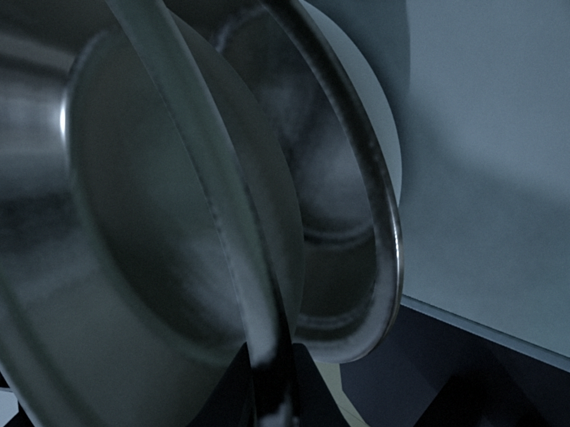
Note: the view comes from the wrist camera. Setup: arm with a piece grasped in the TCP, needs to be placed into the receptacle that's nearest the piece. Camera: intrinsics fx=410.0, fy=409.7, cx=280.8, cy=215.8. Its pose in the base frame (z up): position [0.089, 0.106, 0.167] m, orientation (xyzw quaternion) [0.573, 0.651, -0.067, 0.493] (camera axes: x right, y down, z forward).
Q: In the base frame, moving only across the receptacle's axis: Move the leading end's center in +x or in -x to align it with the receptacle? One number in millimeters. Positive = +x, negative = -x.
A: 10.1
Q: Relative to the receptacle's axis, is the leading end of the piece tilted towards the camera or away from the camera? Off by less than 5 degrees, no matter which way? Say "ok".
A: Away
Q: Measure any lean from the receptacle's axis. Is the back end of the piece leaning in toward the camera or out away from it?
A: toward
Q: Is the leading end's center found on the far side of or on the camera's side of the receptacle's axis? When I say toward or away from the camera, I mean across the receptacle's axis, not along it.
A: Camera's side
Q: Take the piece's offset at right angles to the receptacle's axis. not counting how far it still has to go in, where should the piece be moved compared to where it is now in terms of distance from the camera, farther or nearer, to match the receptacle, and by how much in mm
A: farther, 23.6 mm
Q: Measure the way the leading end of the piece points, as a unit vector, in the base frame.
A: [0.25, -0.16, -0.95]
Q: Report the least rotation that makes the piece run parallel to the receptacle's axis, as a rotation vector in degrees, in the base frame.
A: [9, 14, 0]
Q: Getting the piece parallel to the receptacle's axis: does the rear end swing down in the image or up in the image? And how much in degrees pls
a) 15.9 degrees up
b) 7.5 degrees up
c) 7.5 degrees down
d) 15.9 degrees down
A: c
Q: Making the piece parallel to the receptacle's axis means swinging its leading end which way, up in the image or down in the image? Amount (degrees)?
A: Up, 7.5 degrees
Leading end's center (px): [169, 208]
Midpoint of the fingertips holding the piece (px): [274, 360]
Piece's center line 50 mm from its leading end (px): [65, 245]
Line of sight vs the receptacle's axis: 65.9 degrees
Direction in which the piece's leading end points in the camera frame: [0.61, -0.31, 0.73]
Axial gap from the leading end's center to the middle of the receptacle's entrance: 35.3 mm
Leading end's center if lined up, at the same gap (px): [154, 210]
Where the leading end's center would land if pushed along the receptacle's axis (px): [226, 176]
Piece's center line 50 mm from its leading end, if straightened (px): [67, 263]
